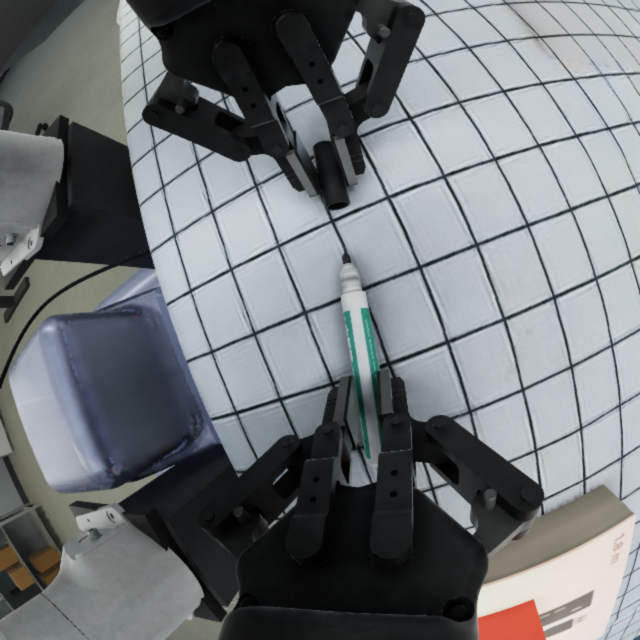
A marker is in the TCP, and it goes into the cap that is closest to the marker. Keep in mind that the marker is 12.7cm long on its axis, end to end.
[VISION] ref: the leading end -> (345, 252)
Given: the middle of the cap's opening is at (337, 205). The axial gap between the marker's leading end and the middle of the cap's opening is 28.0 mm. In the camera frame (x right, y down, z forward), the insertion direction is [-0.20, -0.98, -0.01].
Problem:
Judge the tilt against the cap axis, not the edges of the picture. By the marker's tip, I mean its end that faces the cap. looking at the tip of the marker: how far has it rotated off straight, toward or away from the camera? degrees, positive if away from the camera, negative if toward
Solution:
+8°
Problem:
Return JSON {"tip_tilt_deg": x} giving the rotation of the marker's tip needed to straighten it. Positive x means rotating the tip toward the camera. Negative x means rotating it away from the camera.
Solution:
{"tip_tilt_deg": 8}
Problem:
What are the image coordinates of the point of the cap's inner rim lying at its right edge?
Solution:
(347, 203)
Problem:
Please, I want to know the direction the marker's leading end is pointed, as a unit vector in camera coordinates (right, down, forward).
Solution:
[-0.16, -0.98, 0.13]
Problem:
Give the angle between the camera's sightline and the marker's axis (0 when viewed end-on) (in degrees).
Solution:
71°
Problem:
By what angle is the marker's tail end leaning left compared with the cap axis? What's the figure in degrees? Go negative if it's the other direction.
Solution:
1
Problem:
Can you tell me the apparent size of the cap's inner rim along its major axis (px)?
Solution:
20 px
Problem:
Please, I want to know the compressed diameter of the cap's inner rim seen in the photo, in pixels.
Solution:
6 px
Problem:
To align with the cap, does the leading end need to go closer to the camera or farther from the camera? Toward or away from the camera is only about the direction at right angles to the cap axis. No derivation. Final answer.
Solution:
Closer
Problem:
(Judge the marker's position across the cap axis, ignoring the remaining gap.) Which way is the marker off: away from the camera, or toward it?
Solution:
away
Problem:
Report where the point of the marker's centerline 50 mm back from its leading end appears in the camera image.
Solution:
(360, 334)
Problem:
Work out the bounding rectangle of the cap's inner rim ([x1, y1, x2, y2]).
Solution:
[328, 202, 347, 209]
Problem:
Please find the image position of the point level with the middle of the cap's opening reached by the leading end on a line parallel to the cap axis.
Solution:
(335, 209)
